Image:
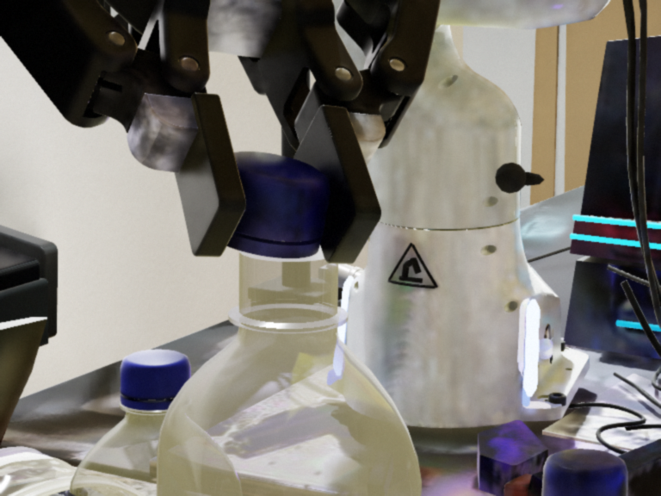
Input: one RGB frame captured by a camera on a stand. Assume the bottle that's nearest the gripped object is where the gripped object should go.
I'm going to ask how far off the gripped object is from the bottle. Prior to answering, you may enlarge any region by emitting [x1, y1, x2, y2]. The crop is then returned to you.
[110, 70, 410, 370]
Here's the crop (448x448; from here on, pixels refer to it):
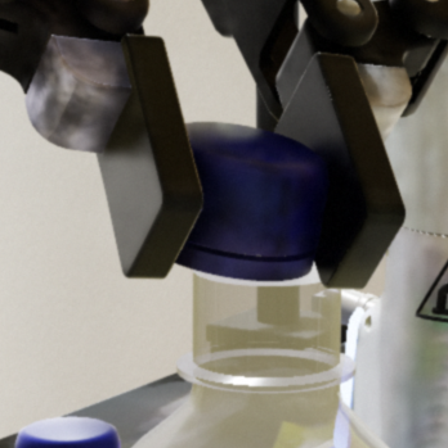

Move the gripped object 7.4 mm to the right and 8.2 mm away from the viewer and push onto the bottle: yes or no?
No. Tilt the gripped object's upper end 11 deg to the left and 5 deg away from the viewer, pivoting on its bottom. Then make that move, and guide it straight on.

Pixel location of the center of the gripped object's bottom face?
[224, 250]

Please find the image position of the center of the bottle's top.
[267, 269]

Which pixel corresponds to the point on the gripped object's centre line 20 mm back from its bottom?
[245, 139]

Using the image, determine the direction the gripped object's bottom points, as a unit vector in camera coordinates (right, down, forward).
[-0.19, 0.94, 0.28]

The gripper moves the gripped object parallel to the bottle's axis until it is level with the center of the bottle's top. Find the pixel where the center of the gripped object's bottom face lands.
[224, 279]

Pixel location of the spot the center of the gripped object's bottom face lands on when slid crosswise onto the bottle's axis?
[267, 241]

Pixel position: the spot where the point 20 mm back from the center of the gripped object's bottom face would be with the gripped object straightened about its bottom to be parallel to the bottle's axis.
[223, 135]
